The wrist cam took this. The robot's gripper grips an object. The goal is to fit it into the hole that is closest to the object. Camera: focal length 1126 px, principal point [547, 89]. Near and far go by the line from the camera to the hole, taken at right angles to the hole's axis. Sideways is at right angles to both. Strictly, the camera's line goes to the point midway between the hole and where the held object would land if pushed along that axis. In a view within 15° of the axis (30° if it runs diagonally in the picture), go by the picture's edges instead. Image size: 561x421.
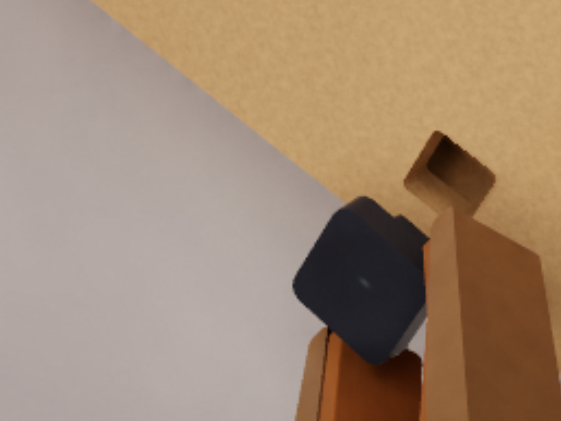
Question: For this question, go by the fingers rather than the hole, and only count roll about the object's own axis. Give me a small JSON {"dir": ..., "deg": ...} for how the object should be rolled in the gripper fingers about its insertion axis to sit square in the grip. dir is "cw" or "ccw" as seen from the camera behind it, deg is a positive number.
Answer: {"dir": "cw", "deg": 11}

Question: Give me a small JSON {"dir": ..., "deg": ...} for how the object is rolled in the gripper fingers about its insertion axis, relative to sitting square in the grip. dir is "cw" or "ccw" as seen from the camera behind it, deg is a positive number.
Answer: {"dir": "ccw", "deg": 11}

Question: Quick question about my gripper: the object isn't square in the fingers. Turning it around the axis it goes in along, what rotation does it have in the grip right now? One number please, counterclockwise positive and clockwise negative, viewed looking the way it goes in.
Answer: 11°

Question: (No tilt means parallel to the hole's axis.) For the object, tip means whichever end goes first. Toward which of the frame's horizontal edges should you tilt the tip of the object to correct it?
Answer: Toward the top edge

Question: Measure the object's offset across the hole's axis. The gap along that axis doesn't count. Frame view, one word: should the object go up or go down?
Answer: up

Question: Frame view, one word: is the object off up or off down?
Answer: down

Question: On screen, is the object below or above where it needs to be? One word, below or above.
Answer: below

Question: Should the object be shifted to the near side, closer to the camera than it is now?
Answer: Yes

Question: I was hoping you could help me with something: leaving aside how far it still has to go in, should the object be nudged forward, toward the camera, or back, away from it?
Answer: forward

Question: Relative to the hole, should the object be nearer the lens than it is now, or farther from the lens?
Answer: Nearer
